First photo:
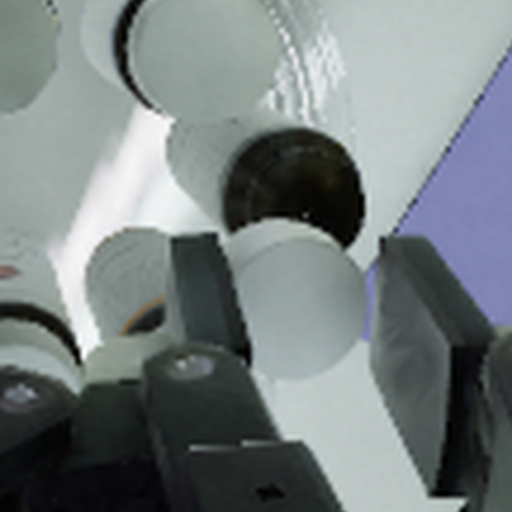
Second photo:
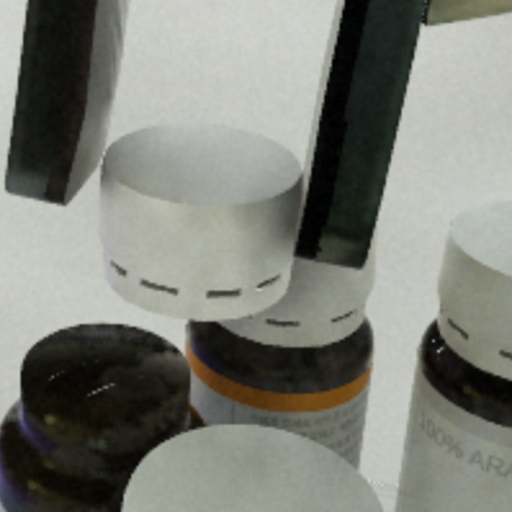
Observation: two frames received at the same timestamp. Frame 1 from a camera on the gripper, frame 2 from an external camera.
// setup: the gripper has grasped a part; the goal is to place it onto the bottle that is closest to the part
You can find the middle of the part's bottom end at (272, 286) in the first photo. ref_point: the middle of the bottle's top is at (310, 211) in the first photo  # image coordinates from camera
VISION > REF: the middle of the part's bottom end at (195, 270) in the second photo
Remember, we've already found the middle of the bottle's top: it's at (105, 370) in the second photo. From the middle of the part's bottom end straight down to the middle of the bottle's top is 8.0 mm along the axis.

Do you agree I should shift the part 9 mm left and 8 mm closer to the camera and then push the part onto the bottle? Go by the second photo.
Yes. It's already straight, so go ahead.
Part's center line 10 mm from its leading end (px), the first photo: (290, 304)
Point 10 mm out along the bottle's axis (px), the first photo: (329, 224)
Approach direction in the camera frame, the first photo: [-0.12, -0.09, 0.99]
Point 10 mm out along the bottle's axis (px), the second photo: (108, 289)
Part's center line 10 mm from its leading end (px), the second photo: (200, 189)
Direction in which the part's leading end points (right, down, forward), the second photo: [-0.02, 0.93, 0.36]
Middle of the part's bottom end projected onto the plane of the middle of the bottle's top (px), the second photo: (191, 331)
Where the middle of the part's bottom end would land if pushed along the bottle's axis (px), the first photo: (260, 273)

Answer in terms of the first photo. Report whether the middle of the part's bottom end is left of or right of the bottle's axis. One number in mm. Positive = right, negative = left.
-8
